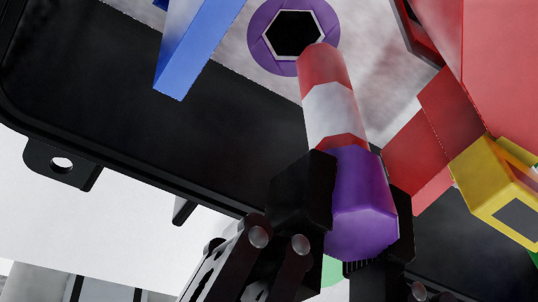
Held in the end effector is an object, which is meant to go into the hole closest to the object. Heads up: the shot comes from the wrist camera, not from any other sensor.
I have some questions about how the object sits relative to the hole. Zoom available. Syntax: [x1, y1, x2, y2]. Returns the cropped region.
[230, 0, 430, 200]
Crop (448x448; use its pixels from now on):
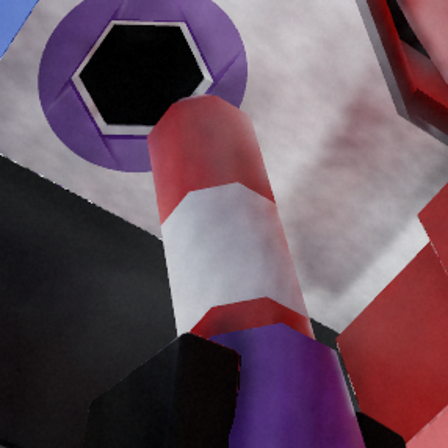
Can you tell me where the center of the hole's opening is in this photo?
(142, 81)
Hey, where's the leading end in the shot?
(194, 114)
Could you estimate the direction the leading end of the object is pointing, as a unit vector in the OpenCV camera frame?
[-0.04, -0.65, 0.76]
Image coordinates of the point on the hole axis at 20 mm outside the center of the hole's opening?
(156, 145)
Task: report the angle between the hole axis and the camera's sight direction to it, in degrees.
28 deg
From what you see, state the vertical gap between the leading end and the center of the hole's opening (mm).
5.7 mm
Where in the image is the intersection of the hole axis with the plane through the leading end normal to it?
(146, 98)
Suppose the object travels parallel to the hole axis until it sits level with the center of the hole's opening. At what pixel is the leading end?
(189, 96)
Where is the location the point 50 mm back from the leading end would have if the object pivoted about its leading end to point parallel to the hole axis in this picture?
(249, 310)
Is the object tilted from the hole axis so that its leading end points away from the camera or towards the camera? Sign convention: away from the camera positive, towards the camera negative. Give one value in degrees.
-1
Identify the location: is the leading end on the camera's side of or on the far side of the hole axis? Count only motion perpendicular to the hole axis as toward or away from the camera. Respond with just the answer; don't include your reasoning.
Far side
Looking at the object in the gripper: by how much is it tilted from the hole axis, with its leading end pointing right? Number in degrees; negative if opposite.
2
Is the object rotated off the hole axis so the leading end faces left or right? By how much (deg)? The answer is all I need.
Right, 2 deg
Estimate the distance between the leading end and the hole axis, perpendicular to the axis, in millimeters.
8.1 mm
